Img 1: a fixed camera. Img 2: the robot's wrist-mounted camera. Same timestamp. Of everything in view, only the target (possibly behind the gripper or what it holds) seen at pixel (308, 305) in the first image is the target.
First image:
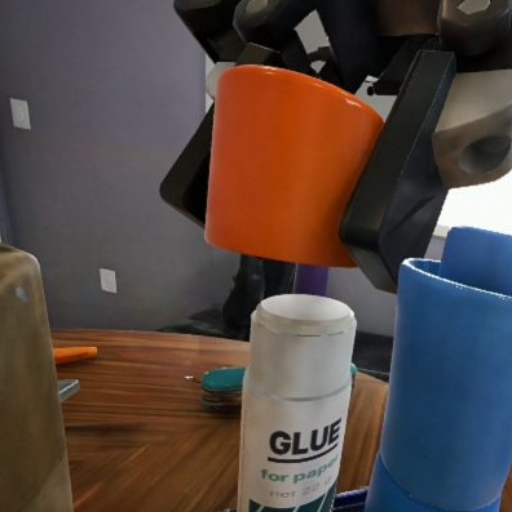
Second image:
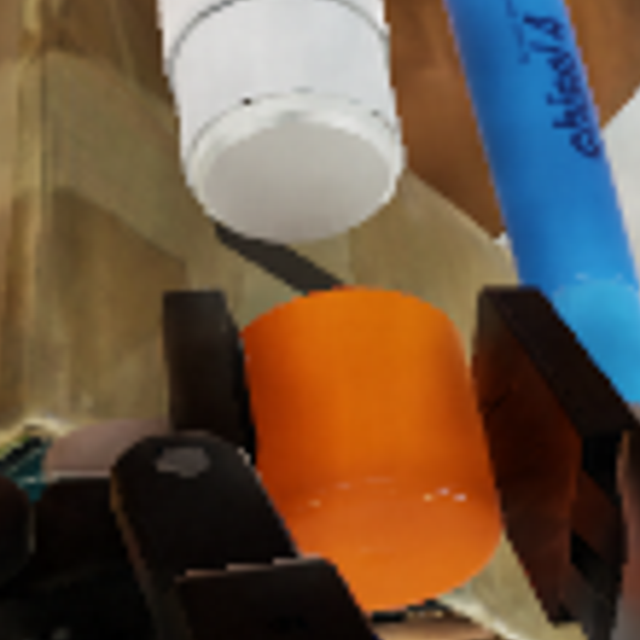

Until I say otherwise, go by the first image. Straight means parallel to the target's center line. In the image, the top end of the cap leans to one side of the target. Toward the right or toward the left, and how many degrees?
Toward the right, 2°

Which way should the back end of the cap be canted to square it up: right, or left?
It should be canted left.

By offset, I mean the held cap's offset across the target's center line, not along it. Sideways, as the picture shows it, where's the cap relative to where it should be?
Too far left

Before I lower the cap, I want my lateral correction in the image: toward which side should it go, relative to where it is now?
The right.

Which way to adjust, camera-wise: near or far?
Far.
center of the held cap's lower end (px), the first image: x=290, y=252
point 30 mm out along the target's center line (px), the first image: x=320, y=175
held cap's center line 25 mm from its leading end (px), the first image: x=307, y=107
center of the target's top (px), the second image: x=299, y=186
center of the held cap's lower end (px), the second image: x=343, y=363
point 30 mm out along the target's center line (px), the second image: x=329, y=417
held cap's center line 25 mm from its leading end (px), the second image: x=369, y=556
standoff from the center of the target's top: 15 mm
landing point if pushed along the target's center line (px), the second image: x=329, y=261
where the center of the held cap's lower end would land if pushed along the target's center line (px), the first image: x=285, y=324
